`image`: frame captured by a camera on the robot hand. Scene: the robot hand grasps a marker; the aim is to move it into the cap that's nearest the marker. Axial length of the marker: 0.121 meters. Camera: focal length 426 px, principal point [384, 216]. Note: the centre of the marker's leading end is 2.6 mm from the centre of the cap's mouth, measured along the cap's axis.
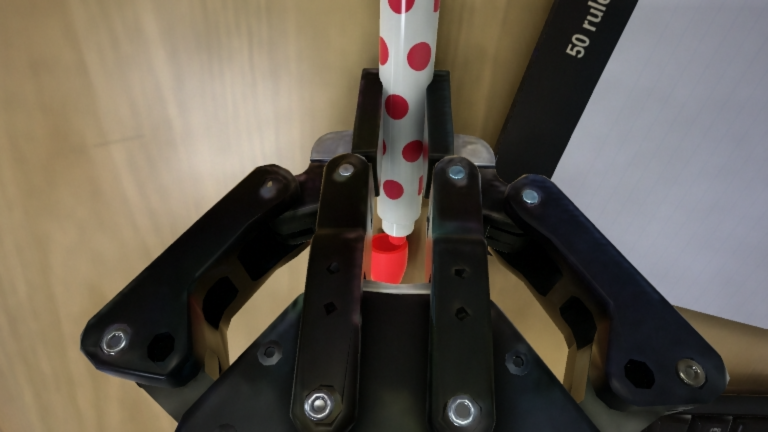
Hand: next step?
Tilt the marker's rear end 10 deg away from the camera, pivoting on its leading end. Move the marker 0.4 cm left and 0.2 cm away from the camera. Then guide it straight in.

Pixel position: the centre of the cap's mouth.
[387, 243]

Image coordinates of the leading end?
[397, 241]

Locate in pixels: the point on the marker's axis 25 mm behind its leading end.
[399, 190]

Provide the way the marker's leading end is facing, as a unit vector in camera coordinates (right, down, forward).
[-0.02, 0.80, 0.61]

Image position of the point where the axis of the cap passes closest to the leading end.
[387, 237]

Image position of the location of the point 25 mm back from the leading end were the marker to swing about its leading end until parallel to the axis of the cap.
[398, 185]

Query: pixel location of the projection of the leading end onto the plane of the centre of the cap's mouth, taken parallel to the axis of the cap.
[397, 246]
